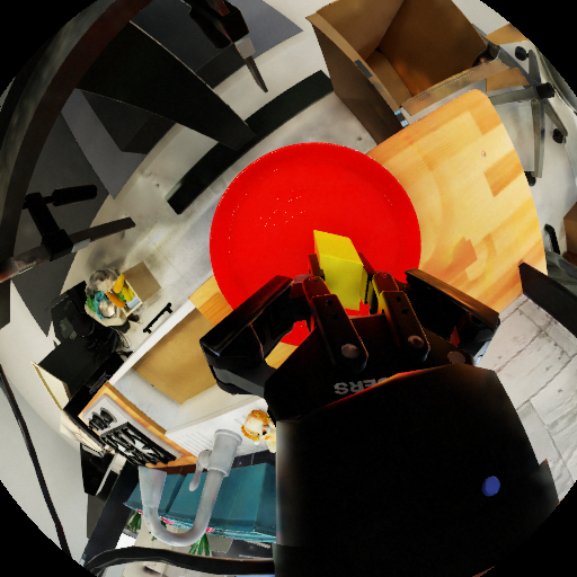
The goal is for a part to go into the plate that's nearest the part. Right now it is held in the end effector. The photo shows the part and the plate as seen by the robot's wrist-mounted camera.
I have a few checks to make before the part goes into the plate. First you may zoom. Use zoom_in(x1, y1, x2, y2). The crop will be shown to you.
zoom_in(160, 10, 520, 370)
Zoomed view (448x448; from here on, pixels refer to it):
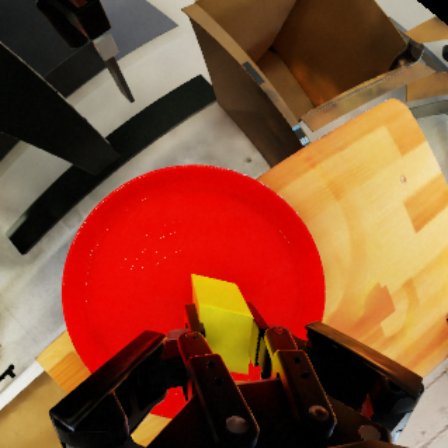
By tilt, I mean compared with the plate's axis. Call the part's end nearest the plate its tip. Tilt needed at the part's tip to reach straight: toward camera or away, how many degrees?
Away, 13.5°
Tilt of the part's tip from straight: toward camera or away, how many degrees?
Toward, 13.5°
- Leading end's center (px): (214, 306)
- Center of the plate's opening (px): (195, 307)
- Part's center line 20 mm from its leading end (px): (220, 323)
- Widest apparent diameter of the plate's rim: 258 px
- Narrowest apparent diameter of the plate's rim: 248 px
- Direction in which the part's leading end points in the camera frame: [0.00, -0.59, 0.80]
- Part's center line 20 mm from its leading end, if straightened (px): (218, 316)
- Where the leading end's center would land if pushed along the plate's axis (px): (213, 303)
